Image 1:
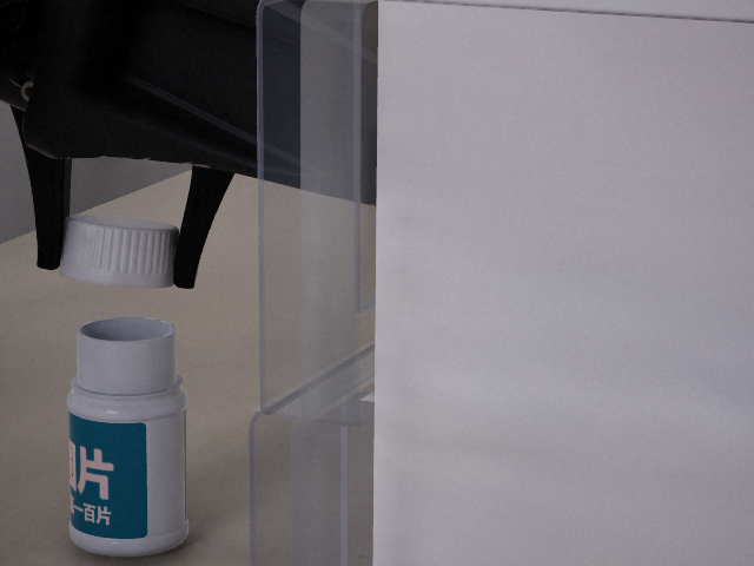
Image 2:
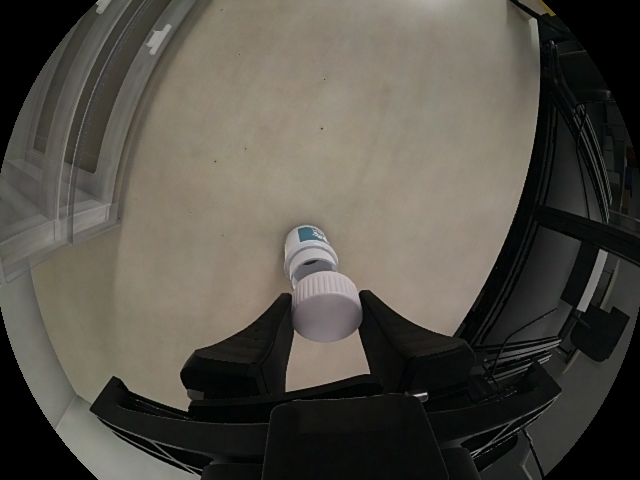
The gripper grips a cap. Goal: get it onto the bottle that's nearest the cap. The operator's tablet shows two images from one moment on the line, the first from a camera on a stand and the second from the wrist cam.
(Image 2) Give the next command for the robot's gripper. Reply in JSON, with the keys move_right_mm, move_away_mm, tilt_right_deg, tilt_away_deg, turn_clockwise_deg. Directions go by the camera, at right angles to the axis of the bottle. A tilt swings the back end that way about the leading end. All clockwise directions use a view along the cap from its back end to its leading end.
{"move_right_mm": -2.2, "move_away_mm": -3.2, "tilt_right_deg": 7, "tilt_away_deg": -5, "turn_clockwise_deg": 0}
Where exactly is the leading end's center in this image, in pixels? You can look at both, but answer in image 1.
(116, 279)
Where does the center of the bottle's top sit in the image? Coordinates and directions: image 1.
(126, 329)
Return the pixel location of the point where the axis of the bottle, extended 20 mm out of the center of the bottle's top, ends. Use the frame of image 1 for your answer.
(125, 266)
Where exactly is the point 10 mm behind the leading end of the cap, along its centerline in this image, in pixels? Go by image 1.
(119, 247)
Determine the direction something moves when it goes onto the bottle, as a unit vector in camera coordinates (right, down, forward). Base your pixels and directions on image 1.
[-0.01, 0.97, 0.23]
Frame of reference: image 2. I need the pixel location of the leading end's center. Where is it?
(324, 298)
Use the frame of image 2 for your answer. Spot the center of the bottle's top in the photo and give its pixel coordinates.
(315, 281)
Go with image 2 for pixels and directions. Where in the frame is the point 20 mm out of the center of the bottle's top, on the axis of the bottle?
(320, 299)
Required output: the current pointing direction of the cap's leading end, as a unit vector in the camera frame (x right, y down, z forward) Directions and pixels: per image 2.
[-0.05, -0.41, 0.91]
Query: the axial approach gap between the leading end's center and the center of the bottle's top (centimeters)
1.53
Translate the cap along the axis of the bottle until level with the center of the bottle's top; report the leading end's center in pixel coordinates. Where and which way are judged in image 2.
(320, 284)
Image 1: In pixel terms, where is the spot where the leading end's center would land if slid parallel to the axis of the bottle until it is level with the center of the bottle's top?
(117, 327)
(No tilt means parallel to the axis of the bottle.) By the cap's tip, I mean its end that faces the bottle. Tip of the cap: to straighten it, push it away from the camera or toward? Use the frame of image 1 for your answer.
Away
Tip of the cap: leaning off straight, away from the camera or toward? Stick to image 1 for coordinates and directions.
Toward
